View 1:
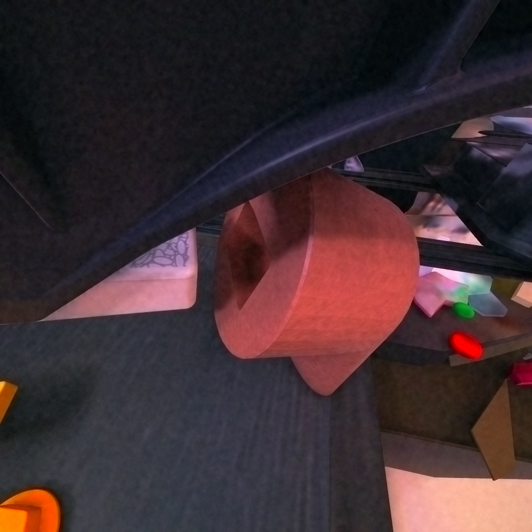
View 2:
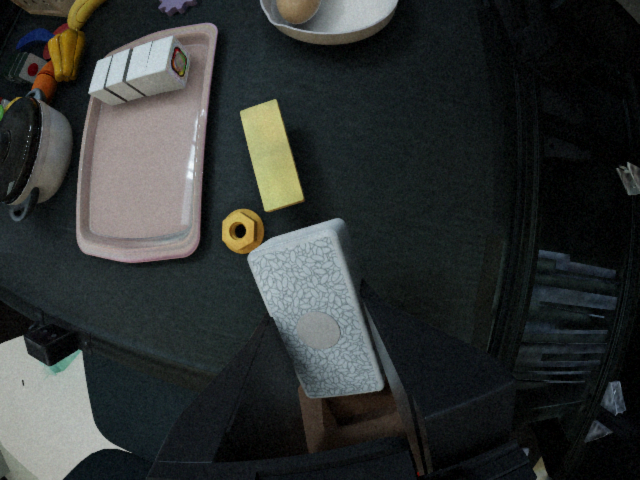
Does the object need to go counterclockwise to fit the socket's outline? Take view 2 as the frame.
Yes
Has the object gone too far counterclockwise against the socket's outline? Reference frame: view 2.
No
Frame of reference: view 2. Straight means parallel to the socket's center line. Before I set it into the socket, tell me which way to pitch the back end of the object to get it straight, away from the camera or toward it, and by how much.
Toward the camera by 14°
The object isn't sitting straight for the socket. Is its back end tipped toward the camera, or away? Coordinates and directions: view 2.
Away
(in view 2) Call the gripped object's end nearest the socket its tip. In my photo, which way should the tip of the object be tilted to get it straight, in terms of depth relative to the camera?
Away from the camera
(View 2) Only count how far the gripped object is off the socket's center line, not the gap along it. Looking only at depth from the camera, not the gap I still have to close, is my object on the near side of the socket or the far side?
It's on the far side.
